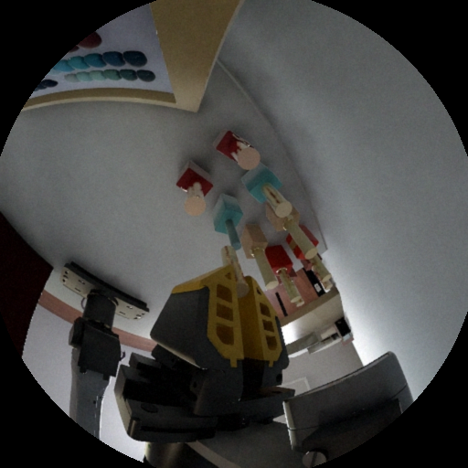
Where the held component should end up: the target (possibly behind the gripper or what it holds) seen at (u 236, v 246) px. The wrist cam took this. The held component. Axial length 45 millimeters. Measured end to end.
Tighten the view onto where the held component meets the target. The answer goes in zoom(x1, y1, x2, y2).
zoom(170, 210, 270, 310)
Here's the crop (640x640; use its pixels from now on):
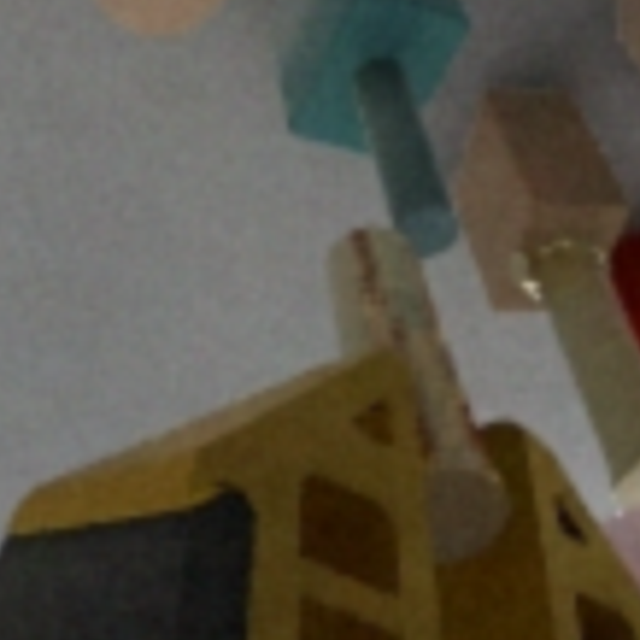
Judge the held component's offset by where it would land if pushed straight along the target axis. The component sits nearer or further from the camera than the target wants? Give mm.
Nearer, 2.6 mm.
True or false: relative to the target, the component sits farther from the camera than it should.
False
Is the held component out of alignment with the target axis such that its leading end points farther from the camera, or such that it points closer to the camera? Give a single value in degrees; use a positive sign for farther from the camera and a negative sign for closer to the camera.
8
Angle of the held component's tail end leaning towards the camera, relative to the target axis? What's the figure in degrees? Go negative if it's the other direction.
8
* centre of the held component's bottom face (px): (371, 265)
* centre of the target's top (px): (428, 233)
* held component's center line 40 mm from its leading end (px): (429, 486)
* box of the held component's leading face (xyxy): [324, 226, 417, 303]
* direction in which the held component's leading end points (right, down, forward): [-0.18, -0.49, 0.85]
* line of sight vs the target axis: 44°
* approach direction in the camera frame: [-0.20, -0.61, 0.77]
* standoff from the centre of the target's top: 5.6 mm
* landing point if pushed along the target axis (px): (363, 237)
